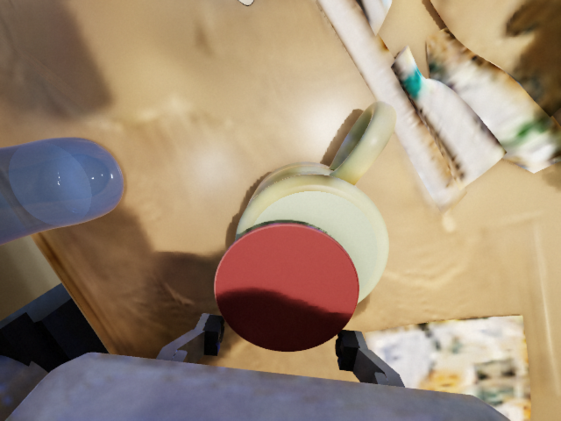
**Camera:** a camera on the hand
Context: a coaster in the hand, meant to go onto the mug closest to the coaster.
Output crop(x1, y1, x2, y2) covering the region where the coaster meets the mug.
crop(140, 81, 480, 421)
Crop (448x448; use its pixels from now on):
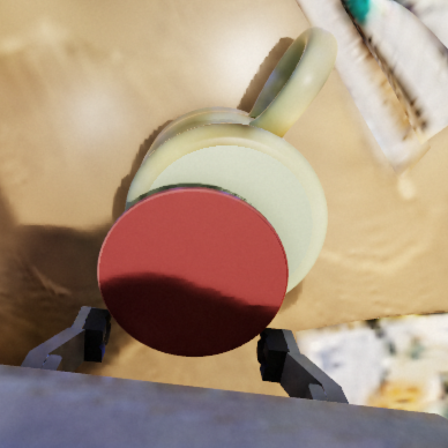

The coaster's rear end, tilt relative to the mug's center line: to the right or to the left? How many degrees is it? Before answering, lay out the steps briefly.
Leading end at (192, 275)
10 mm back along its center line: (191, 287)
If it were straight, that would be at (191, 287)
The difference has a component of 0.5 px to the right
At about 2.22 px/mm, that's 0.5 / 2.22 = 0.2 mm
Its rear end leans asin(0.2 / 10) = 1° that way, so its leading end points to the left
So: right, 1°

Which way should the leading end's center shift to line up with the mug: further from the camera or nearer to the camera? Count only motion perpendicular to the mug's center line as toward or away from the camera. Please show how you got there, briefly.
Leading end at (192, 275), mug at (224, 229)
Gap along the axis ≈ 7.2 mm
Pushed straight on, it lands at (192, 266)
Its miss has a component of 37.0 px further from the camera
Scale that way ≈ 1.84 px/mm
Offset = 37.0 / 1.84 = 20.1 mm
So: nearer
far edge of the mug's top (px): (226, 312)
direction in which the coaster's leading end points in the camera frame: [0.03, -0.27, 0.96]
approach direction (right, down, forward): [0.05, -0.27, 0.96]
